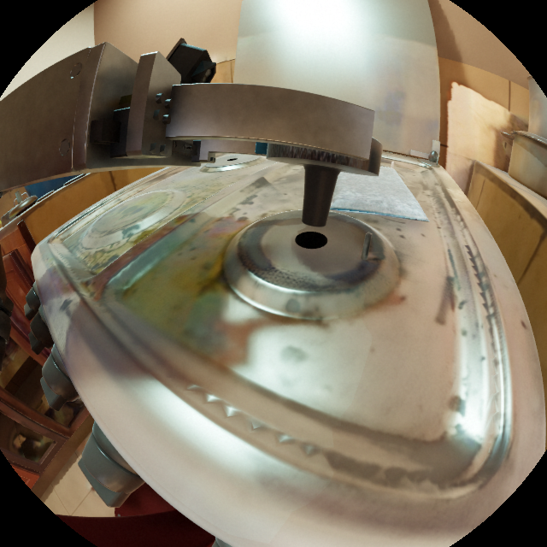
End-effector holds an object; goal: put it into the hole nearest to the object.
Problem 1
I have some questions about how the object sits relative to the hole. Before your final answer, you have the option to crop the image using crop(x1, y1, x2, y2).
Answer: crop(220, 100, 390, 270)
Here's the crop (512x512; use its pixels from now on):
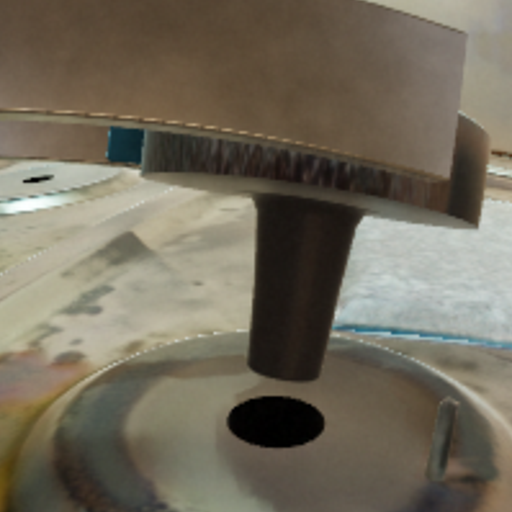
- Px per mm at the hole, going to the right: 4.6
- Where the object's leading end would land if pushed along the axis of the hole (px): [281, 434]
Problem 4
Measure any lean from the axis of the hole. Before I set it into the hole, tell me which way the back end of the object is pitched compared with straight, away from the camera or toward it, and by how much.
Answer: Away from the camera by 16°
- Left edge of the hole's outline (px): [226, 419]
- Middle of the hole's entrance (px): [276, 420]
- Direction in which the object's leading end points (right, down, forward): [-0.10, 0.90, 0.43]
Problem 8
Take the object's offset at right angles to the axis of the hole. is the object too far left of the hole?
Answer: no
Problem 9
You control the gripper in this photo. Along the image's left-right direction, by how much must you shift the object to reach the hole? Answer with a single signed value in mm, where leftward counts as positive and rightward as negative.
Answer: +1 mm
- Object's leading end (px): [283, 373]
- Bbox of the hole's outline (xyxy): [226, 396, 324, 448]
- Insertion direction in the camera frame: [0.08, 0.76, 0.65]
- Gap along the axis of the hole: 14 mm
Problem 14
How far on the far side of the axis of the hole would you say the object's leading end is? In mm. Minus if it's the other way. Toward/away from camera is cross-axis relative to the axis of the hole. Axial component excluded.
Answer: -5
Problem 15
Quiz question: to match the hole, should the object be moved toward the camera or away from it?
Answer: Away from it
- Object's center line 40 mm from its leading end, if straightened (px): [282, 173]
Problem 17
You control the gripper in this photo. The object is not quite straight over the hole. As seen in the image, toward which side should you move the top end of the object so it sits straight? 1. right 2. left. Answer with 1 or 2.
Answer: 2
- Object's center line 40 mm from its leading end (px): [311, 172]
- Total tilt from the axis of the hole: 18°
